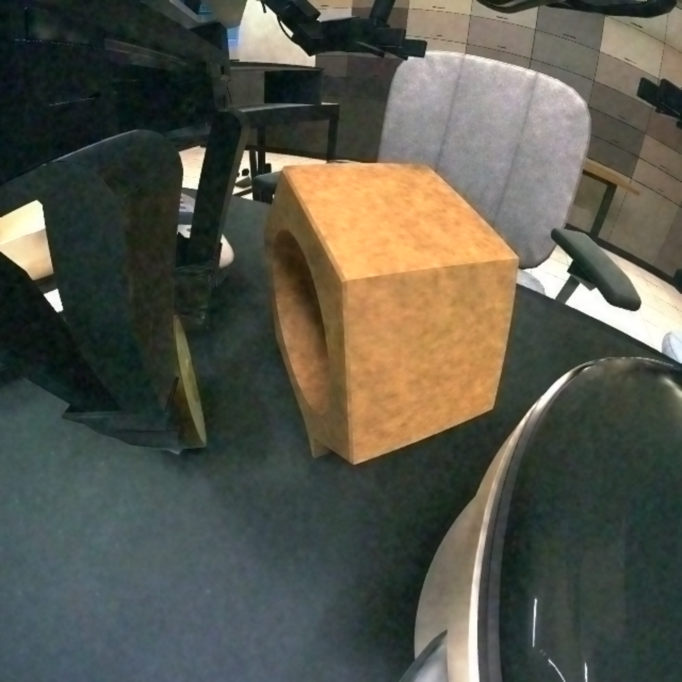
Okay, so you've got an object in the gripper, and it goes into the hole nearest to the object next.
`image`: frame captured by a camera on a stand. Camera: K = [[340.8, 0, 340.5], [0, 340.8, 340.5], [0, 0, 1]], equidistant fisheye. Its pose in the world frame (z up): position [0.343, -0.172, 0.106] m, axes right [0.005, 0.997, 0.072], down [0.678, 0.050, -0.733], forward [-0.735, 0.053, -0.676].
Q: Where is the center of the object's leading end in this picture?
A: [193, 379]
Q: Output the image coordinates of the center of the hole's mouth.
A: [295, 322]
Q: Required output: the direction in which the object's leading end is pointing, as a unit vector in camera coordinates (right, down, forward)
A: [0.92, -0.20, 0.34]
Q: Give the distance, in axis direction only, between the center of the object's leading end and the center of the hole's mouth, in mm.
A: 32.7 mm
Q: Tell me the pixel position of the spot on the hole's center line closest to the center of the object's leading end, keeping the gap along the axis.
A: [174, 348]
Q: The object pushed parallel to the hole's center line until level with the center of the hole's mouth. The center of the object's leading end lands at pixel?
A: [285, 358]
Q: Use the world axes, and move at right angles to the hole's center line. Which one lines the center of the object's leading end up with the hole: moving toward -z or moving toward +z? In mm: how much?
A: +z, 27.3 mm
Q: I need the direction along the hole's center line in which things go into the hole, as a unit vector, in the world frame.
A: [-0.38, 0.93, 0.00]
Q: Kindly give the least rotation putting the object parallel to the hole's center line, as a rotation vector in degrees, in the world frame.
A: [1, 0, 0]
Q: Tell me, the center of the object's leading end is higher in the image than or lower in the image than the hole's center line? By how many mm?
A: lower, 10.0 mm
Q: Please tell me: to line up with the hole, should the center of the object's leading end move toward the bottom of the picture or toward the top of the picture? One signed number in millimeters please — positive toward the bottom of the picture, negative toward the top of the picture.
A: -10.0
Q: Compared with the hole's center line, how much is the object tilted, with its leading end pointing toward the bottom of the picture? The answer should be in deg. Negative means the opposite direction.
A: 0
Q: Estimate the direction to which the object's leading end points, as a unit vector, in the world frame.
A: [-0.38, 0.92, -0.02]
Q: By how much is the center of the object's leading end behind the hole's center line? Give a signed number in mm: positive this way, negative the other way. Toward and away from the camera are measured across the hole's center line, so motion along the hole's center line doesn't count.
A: +28.9
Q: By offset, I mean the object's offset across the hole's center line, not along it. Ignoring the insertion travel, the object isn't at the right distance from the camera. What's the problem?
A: It's too far from the camera.
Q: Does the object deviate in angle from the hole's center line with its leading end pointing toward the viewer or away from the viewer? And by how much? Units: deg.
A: away, 1 degree
